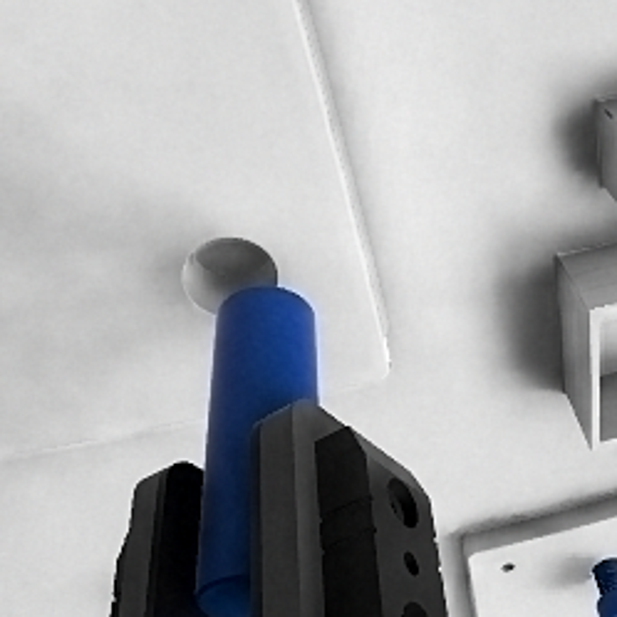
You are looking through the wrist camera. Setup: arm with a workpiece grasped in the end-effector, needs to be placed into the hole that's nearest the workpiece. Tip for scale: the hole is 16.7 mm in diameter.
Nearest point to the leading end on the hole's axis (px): [227, 329]
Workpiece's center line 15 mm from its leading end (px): [264, 392]
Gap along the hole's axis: 15.2 mm
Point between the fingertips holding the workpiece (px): [262, 512]
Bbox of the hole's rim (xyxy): [183, 238, 276, 317]
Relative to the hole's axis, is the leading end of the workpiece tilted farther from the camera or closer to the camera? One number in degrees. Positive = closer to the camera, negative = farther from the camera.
10
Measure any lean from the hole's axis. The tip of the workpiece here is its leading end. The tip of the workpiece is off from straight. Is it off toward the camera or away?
toward
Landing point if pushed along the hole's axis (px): [264, 269]
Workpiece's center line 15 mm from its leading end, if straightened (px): [266, 380]
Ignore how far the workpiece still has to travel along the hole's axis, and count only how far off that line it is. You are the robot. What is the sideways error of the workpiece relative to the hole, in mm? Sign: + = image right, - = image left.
+6.1 mm
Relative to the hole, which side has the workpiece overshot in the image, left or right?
Right
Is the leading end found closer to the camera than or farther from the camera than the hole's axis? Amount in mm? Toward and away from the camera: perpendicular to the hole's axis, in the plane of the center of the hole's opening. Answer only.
Closer, 2.1 mm
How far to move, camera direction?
2.1 mm away from the camera.
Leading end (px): [265, 320]
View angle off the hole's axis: 33°
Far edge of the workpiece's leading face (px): [264, 353]
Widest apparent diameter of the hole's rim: 94 px
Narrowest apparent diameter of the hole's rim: 79 px
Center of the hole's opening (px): [230, 278]
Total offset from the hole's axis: 6.5 mm
